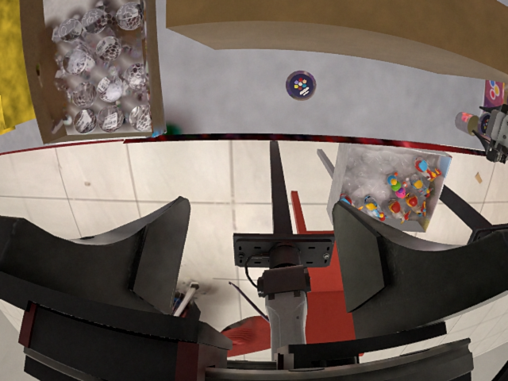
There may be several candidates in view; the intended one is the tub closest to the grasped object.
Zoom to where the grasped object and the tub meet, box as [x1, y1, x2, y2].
[408, 60, 508, 160]
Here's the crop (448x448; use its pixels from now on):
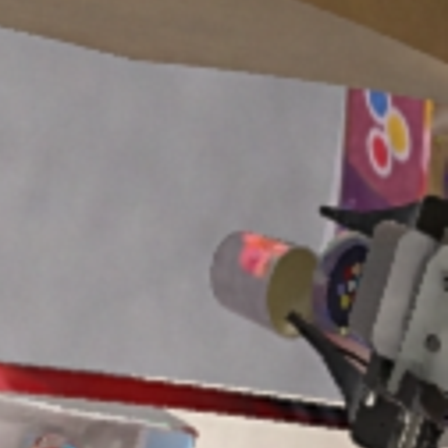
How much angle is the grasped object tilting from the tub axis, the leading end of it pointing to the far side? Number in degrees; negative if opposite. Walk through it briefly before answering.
If it were straight, the grasped object would be seen about 48° from end-on
It's seen about 53° from end-on
Its rear end leans 53 - 48 = 5° to the far side, so its leading end points to the near side
Final answer: -5
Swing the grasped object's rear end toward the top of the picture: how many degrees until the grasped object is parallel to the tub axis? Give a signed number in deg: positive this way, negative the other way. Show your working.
Leading end at [344, 283]
10 mm back along its center line: [360, 290]
If it were straight, that would be at [359, 288]
The difference has a component of 1.7 px toward the bottom of the picture
At about 2.31 px/mm, that's 1.7 / 2.31 = 0.7 mm
Its rear end leans asin(0.7 / 10) = 4° that way, so its leading end points toward the top of the picture
Final answer: 4
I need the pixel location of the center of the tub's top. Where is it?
[297, 293]
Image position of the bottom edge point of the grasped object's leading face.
[328, 334]
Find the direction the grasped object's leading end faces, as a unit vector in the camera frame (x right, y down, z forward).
[-0.03, -0.50, 0.86]
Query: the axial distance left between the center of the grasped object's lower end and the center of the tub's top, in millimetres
28.8 mm
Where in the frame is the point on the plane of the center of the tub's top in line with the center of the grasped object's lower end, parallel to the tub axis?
[302, 267]
